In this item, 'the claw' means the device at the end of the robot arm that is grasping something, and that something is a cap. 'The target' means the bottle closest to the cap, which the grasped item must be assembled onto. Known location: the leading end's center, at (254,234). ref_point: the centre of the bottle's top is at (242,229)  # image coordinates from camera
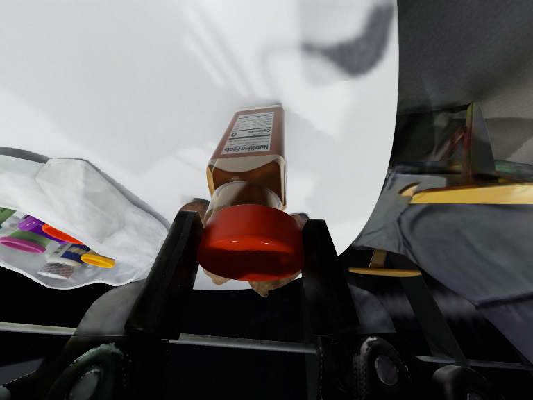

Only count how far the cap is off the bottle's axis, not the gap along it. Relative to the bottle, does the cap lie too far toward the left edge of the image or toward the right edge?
It lies too far toward the right edge.
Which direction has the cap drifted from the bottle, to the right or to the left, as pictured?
It has drifted to the right.
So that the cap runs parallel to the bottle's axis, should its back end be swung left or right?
Left
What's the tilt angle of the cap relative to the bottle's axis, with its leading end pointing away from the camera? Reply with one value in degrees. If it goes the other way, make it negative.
1
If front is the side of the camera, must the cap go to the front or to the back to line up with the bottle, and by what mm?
To the back, 2.1 mm.
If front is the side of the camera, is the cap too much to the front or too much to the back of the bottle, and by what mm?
Too much to the front, 2.1 mm.
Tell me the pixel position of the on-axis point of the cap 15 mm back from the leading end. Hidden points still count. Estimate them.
(251,266)
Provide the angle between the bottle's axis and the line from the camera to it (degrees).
60 deg
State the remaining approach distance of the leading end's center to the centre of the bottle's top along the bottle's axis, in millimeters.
2.8 mm
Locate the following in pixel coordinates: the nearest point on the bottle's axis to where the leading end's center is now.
(242,234)
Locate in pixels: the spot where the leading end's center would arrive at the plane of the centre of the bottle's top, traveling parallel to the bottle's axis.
(254,229)
